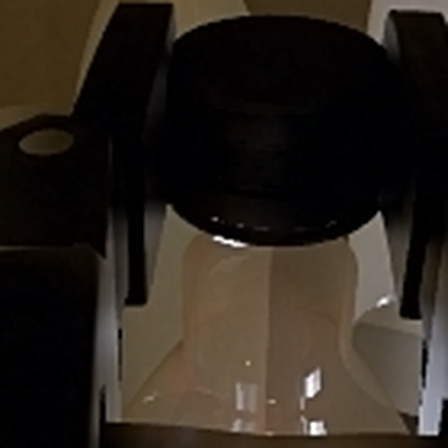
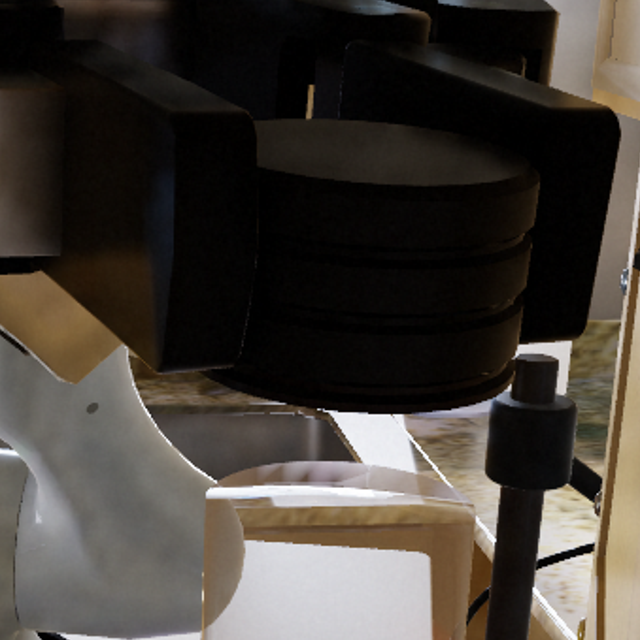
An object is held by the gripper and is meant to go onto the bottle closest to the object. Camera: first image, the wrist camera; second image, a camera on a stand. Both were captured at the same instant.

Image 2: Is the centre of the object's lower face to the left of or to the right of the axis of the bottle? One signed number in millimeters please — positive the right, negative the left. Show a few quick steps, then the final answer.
Bottom at [347, 359], bottle at [340, 503]
Gap along the axis ≈ 13.8 mm
Pushed straight on, it lands at [338, 503]
Its miss has a component of 1.8 px to the left
Scale that way ≈ 10.82 px/mm
Offset = 1.8 / 10.82 = 0.2 mm
Final answer: -0.2

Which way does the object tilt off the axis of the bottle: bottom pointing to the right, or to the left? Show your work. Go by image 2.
Bottom at [347, 359]
10 mm back along its center line: [357, 250]
If it were straight, that would be at [354, 249]
The difference has a component of 3.3 px to the right
At about 11.43 px/mm, that's 3.3 / 11.43 = 0.3 mm
Its top leans asin(0.3 / 10) = 2° that way, so its bottom points to the left
Final answer: Left
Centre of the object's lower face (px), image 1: [274, 184]
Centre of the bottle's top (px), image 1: [269, 264]
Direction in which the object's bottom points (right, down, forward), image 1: [-0.03, 0.88, 0.47]
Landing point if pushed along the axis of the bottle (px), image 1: [271, 264]
